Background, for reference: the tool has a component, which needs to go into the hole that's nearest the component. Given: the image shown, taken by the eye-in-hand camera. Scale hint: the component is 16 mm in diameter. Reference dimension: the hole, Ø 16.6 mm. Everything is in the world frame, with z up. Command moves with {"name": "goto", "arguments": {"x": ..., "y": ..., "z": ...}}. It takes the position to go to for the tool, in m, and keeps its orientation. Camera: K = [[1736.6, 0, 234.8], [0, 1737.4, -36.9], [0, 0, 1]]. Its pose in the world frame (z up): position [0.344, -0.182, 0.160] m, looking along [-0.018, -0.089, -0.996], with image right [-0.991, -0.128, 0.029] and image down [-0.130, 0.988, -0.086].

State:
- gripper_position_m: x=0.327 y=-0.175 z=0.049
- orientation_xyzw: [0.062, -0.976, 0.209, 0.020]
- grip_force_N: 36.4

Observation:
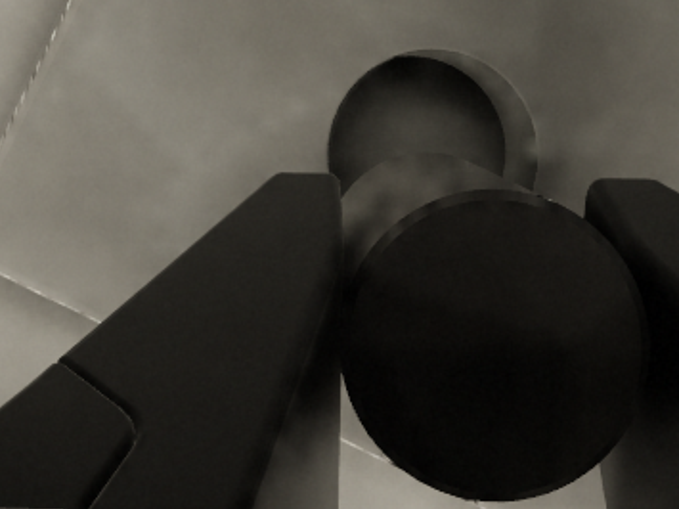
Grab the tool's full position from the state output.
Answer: x=0.327 y=-0.175 z=0.049
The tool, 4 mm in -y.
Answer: {"name": "goto", "arguments": {"x": 0.327, "y": -0.179, "z": 0.049}}
